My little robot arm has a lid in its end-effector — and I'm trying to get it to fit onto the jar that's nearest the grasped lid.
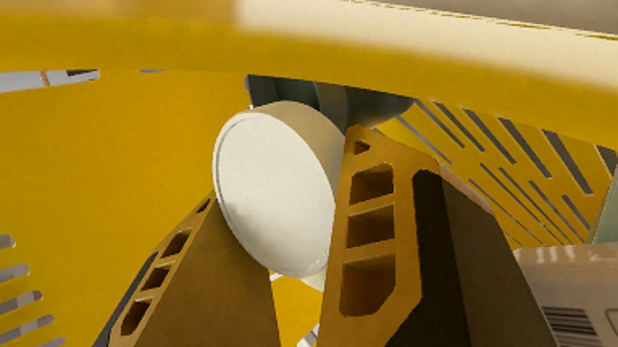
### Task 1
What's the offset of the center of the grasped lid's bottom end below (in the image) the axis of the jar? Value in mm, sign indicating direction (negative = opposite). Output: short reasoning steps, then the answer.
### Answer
Leading end at (296, 178), jar at (280, 98)
Gap along the axis ≈ 9.1 mm
Pushed straight on, it lands at (316, 167)
Its miss has a component of 77.7 px down in the image
Scale that way ≈ 2.73 px/mm
Offset = 77.7 / 2.73 = 28.5 mm
So: 28.5

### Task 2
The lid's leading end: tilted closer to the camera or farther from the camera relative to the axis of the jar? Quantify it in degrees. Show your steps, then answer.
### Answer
Leading end at (296, 178)
10 mm back along its center line: (276, 189)
If it were straight, that would be at (272, 191)
The difference has a component of 3.5 px closer to the camera
At about 1.33 px/mm, that's 3.5 / 1.33 = 2.6 mm
Its tail end leans asin(2.6 / 10) = 15° that way, so its leading end points farther from the camera
So: Farther, 15°

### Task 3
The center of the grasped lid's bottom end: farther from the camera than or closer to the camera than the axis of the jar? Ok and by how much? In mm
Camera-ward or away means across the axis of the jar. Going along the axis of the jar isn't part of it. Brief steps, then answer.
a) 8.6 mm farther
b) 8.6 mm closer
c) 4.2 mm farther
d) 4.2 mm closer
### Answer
Leading end at (296, 178), jar at (280, 98)
Gap along the axis ≈ 9.1 mm
Pushed straight on, it lands at (316, 167)
Its miss has a component of 5.9 px closer to the camera
Scale that way ≈ 1.42 px/mm
Offset = 5.9 / 1.42 = 4.2 mm
So: d
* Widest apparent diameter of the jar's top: 130 px
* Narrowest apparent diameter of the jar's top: 67 px
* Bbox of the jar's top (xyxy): [246, 34, 324, 159]
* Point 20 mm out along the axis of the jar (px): (232, 115)
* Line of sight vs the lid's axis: 47°
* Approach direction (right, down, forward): [0.77, -0.29, 0.57]
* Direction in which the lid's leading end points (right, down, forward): [0.62, -0.18, 0.77]
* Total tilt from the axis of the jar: 15°
